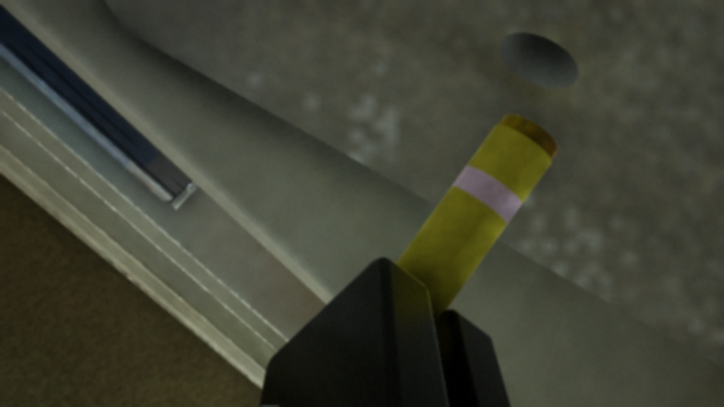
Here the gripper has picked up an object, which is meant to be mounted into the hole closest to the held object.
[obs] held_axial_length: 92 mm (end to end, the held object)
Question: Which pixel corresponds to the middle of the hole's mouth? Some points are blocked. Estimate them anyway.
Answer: (538, 61)
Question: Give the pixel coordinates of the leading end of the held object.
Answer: (532, 130)
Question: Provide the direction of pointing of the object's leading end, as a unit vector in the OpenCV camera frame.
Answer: [0.59, -0.81, 0.05]
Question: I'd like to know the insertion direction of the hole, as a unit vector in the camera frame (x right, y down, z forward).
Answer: [0.50, -0.83, 0.24]
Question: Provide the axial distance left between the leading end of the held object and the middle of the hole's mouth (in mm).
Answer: 4.4 mm
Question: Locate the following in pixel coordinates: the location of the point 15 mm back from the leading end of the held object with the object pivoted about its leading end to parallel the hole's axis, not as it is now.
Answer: (476, 235)
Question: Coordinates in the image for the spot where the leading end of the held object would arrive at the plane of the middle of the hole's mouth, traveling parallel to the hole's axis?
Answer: (548, 102)
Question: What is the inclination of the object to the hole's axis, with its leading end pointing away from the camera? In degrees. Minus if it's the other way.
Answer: -11
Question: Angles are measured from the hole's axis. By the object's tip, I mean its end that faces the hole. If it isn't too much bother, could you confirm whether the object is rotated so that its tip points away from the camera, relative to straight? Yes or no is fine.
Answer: No
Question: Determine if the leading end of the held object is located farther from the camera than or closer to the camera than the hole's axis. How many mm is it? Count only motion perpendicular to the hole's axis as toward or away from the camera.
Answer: Farther, 6.9 mm
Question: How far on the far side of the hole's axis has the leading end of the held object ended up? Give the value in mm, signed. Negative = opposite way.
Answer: 6.9
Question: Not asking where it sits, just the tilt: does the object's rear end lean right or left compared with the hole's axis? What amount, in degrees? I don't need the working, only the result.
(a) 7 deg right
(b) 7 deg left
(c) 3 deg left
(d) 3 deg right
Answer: b
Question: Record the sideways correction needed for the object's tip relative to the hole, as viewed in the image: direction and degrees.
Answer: Left, 7°
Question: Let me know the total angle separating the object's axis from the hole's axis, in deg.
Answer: 13 deg
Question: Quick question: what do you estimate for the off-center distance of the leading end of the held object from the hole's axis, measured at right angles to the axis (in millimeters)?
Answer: 7.6 mm
